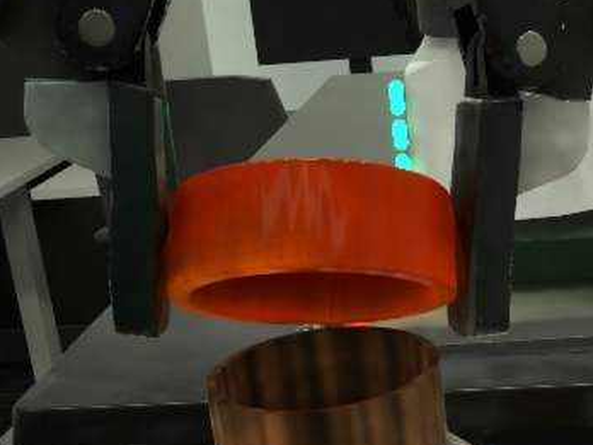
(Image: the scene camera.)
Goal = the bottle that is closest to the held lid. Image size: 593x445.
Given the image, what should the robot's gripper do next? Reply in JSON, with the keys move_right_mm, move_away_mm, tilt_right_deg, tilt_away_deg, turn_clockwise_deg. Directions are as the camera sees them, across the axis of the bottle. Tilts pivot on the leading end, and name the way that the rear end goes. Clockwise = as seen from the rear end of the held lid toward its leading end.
{"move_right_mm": 0.0, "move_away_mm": 0.0, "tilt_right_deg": -7, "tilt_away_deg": -29, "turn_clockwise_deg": 0}
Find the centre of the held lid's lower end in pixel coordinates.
(314, 299)
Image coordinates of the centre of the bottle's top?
(323, 366)
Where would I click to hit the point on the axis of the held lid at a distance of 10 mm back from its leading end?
(313, 236)
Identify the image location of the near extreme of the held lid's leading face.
(320, 267)
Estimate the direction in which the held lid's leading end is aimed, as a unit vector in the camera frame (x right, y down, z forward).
[0.03, 0.99, -0.15]
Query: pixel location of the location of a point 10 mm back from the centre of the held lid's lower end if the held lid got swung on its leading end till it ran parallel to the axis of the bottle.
(306, 237)
